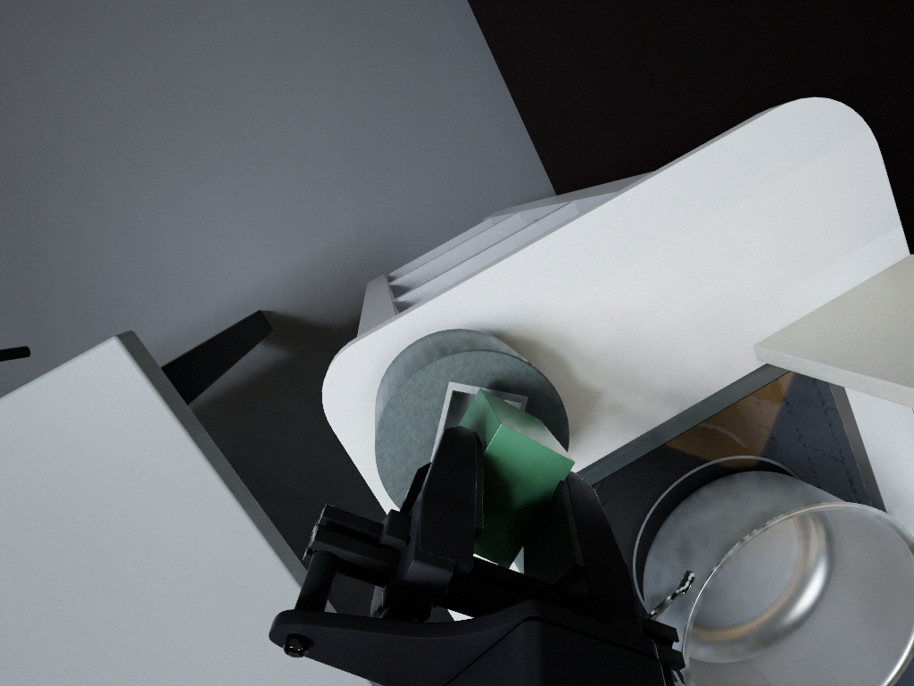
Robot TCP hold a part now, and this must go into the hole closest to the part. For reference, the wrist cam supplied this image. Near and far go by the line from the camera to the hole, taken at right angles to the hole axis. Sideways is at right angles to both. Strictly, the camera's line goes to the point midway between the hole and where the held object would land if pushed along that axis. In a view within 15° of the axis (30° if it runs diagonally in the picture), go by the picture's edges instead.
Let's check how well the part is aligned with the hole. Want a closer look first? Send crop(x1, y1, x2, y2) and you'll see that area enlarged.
crop(400, 280, 610, 490)
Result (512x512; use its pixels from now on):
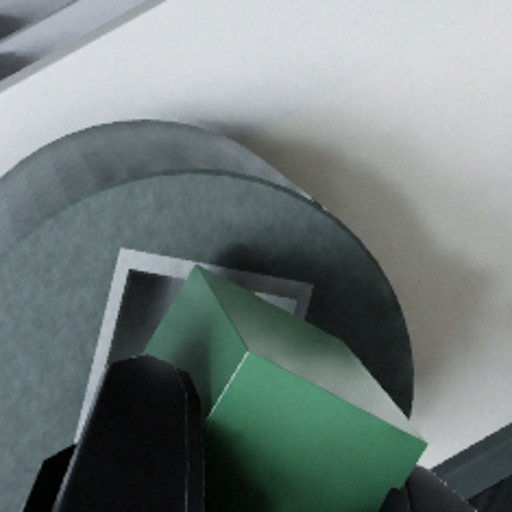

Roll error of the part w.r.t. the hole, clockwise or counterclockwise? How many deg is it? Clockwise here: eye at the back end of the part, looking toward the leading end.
Clockwise, 17°

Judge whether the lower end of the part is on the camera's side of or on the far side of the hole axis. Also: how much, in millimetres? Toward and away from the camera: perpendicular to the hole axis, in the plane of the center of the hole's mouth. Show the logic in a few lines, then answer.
Leading end at [204, 412], hole at [183, 405]
Gap along the axis ≈ 10.2 mm
Pushed straight in, it lands at [190, 387]
Its miss has a component of 12.6 px towards the camera
Scale that way ≈ 5.93 px/mm
Offset = 12.6 / 5.93 = 2.1 mm
So: Camera's side, 2.1 mm

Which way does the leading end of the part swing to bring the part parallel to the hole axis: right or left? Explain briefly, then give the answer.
Leading end at [204, 412]
30 mm back along its center line: [246, 507]
If it were straight, that would be at [252, 506]
The difference has a component of 6.5 px left
At about 8.04 px/mm, that's 6.5 / 8.04 = 0.8 mm
Its back end leans asin(0.8 / 30) = 2° that way, so its leading end points right
So: Left
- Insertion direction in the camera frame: [-0.15, -0.19, 0.97]
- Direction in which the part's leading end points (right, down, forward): [-0.12, -0.20, 0.97]
